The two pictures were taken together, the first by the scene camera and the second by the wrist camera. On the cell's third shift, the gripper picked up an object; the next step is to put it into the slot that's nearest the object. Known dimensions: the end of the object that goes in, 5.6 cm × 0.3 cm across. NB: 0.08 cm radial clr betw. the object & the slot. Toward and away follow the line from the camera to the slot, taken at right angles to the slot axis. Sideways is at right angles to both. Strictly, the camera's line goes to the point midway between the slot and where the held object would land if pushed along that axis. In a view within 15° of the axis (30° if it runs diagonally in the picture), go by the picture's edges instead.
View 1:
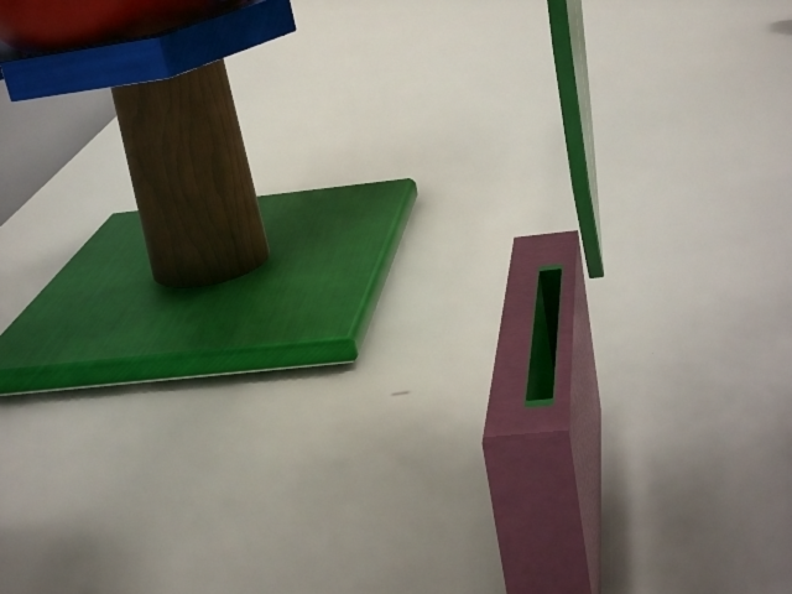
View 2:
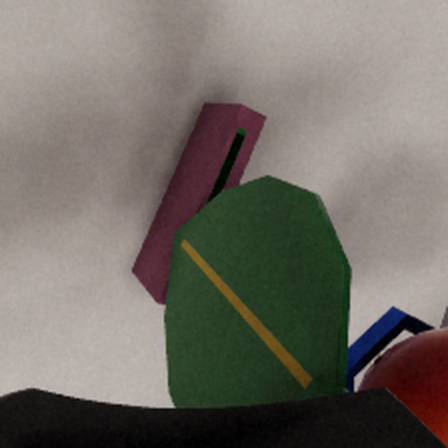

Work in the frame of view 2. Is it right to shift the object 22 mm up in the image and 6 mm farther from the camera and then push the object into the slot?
Not yet. Tilt the object's tail end 5 degrees up in the image, pivoting on its leading end. Then make that move, and guide it straight in.
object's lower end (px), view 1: x=596, y=277
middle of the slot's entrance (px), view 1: x=545, y=328
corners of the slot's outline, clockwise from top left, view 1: x=539, y=270, x=561, y=268, x=552, y=398, x=525, y=401
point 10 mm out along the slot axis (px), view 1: x=538, y=278
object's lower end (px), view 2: x=177, y=233
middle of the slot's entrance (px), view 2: x=215, y=194
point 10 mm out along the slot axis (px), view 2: x=224, y=199
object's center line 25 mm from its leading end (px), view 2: x=196, y=254
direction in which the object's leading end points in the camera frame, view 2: [-0.39, -0.13, 0.91]
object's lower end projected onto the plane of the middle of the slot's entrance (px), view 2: x=177, y=233
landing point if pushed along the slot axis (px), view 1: x=596, y=279

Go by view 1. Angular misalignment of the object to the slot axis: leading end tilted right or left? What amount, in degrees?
1 degree left

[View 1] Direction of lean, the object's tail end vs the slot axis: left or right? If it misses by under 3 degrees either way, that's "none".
none
